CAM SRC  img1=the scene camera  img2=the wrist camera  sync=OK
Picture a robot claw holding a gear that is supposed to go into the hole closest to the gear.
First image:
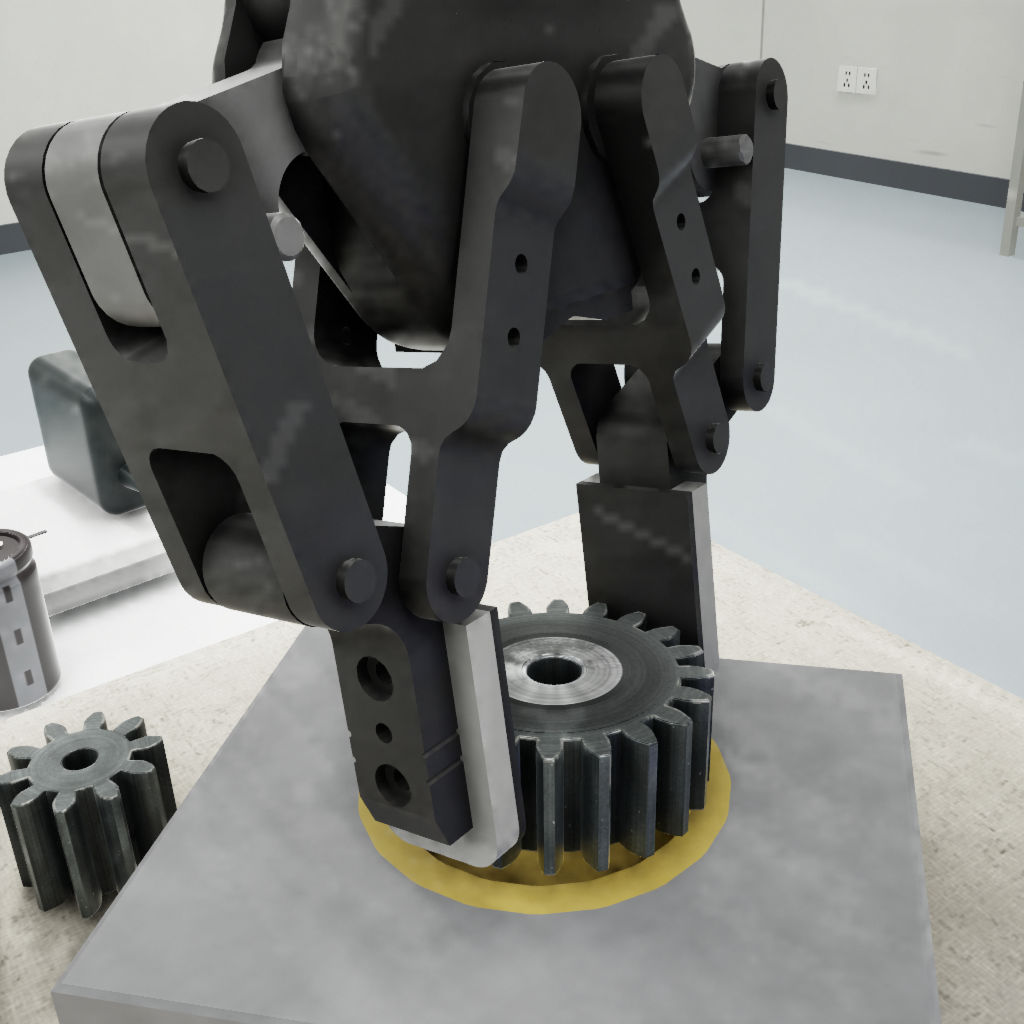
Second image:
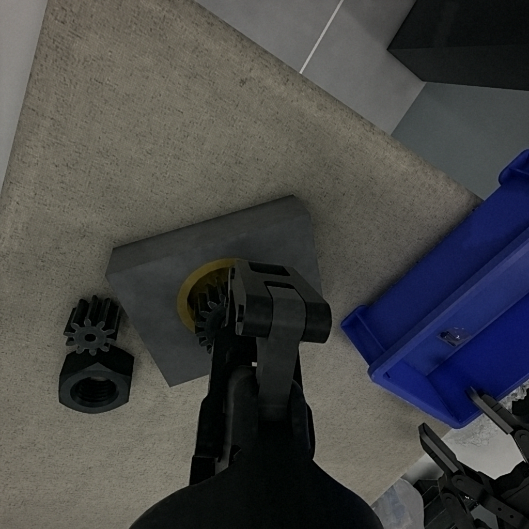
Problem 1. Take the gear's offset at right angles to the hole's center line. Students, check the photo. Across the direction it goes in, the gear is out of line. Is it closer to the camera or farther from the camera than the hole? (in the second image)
Farther
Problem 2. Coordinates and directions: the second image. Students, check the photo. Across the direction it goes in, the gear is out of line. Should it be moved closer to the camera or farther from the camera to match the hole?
Closer
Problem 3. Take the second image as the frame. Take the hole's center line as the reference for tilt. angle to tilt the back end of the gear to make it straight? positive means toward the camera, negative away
-4°
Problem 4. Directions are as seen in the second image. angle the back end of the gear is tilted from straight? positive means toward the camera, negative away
+4°
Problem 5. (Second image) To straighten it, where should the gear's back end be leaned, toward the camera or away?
It should be leaned away from the camera.
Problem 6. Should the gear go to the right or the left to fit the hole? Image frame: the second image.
It should go to the left.
